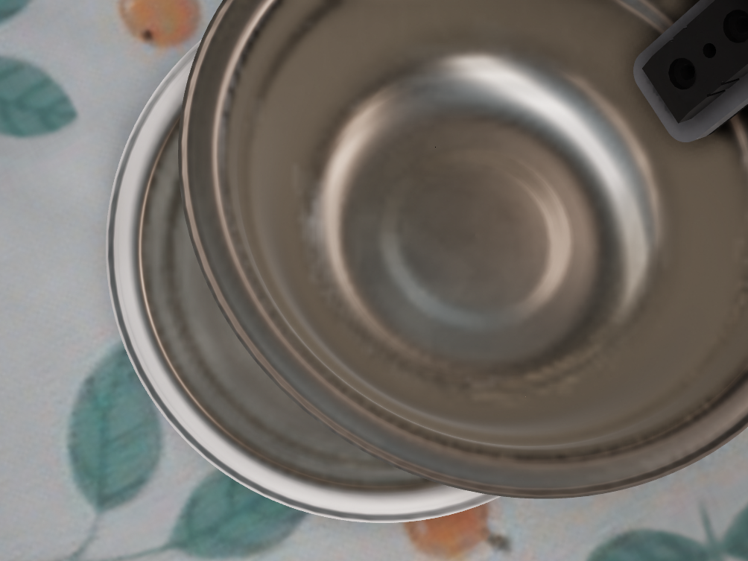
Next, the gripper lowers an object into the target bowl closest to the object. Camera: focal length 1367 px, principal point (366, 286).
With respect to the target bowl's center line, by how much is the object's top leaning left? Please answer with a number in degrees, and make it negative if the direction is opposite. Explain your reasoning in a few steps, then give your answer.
Bottom at (473, 237)
30 mm back along its center line: (504, 186)
If it were straight, that would be at (482, 219)
The difference has a component of 22.4 px right
At about 4.91 px/mm, that's 22.4 / 4.91 = 4.6 mm
Its top leans asin(4.6 / 30) = 9° that way, so its bottom points left
=> -9

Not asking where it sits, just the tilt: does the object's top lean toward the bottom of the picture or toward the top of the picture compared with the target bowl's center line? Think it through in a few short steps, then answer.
Bottom at (473, 237)
30 mm back along its center line: (504, 186)
If it were straight, that would be at (482, 219)
The difference has a component of 34.0 px toward the top of the picture
At about 4.86 px/mm, that's 34.0 / 4.86 = 7.0 mm
Its top leans asin(7.0 / 30) = 13° that way, so its bottom points toward the bottom of the picture
=> Up

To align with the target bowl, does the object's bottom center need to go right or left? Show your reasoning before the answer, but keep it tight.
Bottom at (473, 237), target bowl at (382, 242)
Gap along the axis ≈ 19.1 mm
Pushed straight in, it lands at (468, 246)
Its miss has a component of 86.1 px right
Scale that way ≈ 4.18 px/mm
Offset = 86.1 / 4.18 = 20.6 mm
=> Left

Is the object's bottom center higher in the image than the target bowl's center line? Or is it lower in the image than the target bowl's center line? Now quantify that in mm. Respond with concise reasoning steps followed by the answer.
Bottom at (473, 237), target bowl at (382, 242)
Gap along the axis ≈ 19.1 mm
Pushed straight in, it lands at (468, 246)
Its miss has a component of 3.8 px toward the bottom of the picture
Scale that way ≈ 4.15 px/mm
Offset = 3.8 / 4.15 = 0.9 mm
=> Lower, 0.9 mm
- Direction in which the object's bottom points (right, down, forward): [-0.14, 0.31, 0.94]
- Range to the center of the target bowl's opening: 32.8 cm
